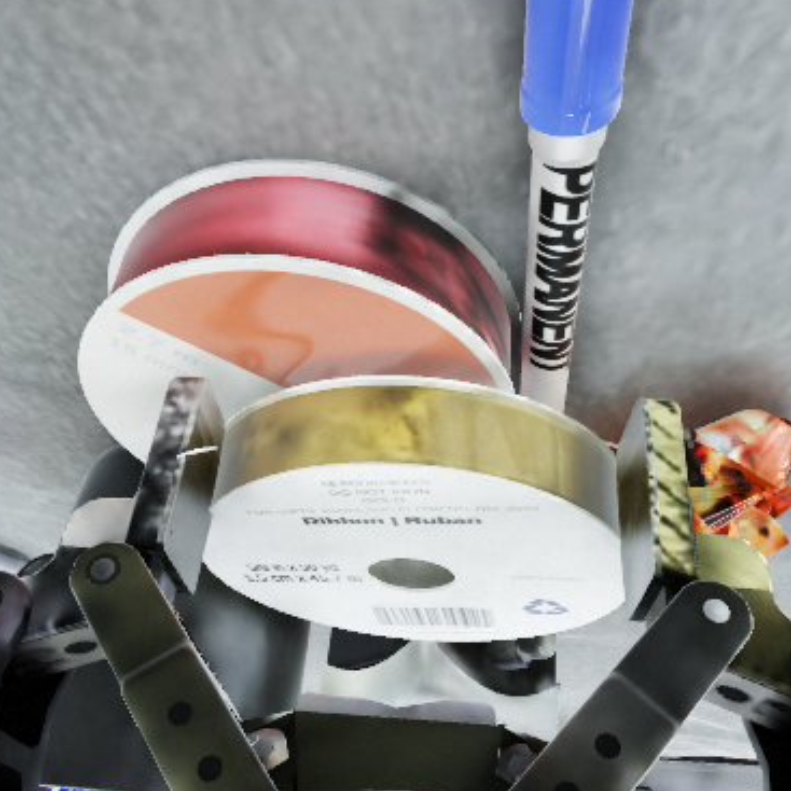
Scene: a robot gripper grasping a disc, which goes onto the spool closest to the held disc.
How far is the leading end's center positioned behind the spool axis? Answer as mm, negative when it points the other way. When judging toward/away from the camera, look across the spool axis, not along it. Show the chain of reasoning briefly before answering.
Leading end at (414, 496), spool at (300, 425)
Gap along the axis ≈ 6.3 mm
Pushed straight on, it lands at (416, 474)
Its miss has a component of 32.8 px away from the viewer
Scale that way ≈ 2.23 px/mm
Offset = 32.8 / 2.23 = 14.7 mm
So: 14.7

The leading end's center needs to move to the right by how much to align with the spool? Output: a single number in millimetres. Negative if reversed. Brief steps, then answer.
Leading end at (414, 496), spool at (300, 425)
Gap along the axis ≈ 6.3 mm
Pushed straight on, it lands at (416, 474)
Its miss has a component of 122.2 px to the right
Scale that way ≈ 4.2 px/mm
Offset = 122.2 / 4.2 = 29.1 mm
So: -29.1

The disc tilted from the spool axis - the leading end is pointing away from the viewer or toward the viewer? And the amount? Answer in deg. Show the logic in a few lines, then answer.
If it were straight, the disc would be seen about 61° from end-on
It's seen about 62° from end-on
Its back end leans 62 - 61 = 1° away from the viewer, so its leading end points toward the viewer
So: toward, 1 degree

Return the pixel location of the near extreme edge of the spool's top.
(300, 263)

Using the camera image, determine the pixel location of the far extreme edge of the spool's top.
(299, 521)

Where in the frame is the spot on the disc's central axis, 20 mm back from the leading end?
(407, 572)

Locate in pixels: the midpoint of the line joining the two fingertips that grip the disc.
(422, 375)

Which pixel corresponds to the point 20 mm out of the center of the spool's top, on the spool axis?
(286, 501)

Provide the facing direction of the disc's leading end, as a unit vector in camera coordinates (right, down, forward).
[0.10, -0.90, 0.43]

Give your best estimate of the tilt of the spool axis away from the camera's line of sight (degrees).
57 degrees

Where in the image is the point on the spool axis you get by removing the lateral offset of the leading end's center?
(295, 448)
